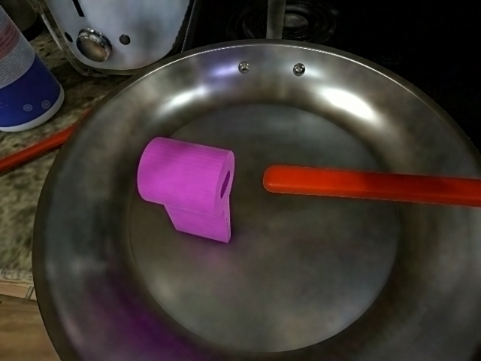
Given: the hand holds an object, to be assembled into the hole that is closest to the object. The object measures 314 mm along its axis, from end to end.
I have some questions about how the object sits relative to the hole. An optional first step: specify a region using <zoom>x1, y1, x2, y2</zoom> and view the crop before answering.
<zoom>180, 80, 370, 270</zoom>
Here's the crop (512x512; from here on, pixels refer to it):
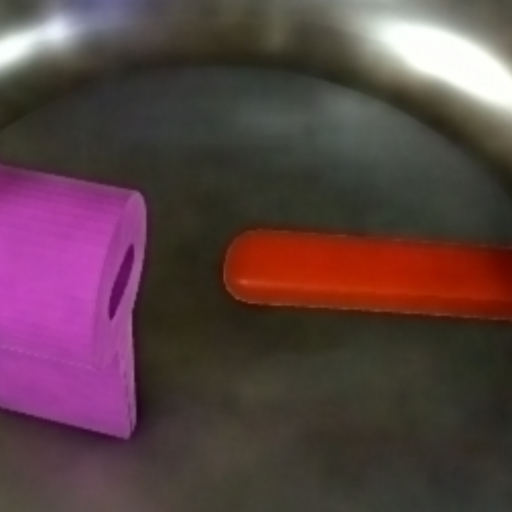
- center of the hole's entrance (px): (121, 281)
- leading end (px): (226, 263)
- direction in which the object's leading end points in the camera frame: [-0.96, -0.07, 0.27]
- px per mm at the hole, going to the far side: 1.0
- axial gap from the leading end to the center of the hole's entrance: 21.2 mm
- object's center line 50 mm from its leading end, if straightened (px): (474, 314)
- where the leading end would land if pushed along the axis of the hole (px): (129, 243)
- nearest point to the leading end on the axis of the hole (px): (218, 302)

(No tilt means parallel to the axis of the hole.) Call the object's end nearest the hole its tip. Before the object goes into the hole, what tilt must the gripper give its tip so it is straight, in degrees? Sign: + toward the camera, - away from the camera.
+6°

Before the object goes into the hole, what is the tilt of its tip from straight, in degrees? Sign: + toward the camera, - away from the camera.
-6°

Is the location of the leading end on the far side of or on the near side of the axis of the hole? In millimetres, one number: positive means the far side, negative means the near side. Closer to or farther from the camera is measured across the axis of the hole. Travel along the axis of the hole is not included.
0.1

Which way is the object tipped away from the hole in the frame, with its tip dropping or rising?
dropping

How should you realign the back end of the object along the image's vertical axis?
Tilt it down
